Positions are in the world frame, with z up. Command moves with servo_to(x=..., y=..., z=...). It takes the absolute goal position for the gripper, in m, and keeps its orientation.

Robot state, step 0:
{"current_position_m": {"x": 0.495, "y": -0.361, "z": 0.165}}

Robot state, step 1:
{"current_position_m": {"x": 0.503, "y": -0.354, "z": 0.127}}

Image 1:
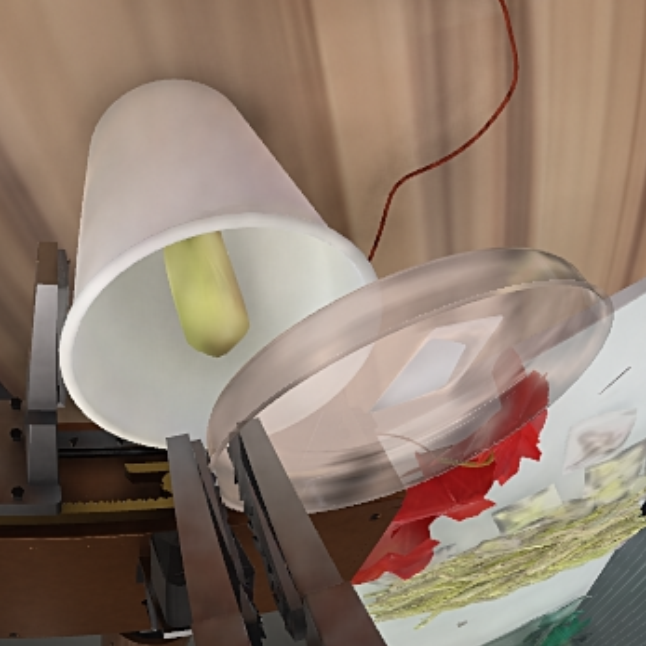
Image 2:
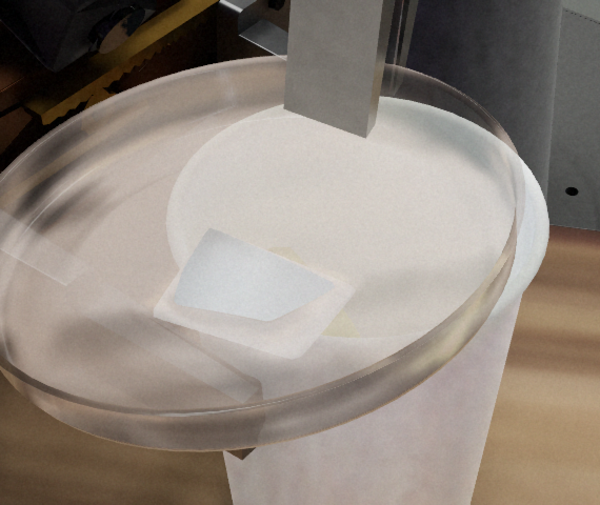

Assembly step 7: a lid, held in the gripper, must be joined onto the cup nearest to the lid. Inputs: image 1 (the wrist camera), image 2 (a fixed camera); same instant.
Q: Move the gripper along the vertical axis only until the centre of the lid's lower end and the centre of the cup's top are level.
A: servo_to(x=0.503, y=-0.354, z=0.113)
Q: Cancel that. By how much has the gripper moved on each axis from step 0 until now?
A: {"x": 0.008, "y": 0.007, "z": -0.038}
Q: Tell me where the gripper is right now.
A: {"x": 0.503, "y": -0.354, "z": 0.127}
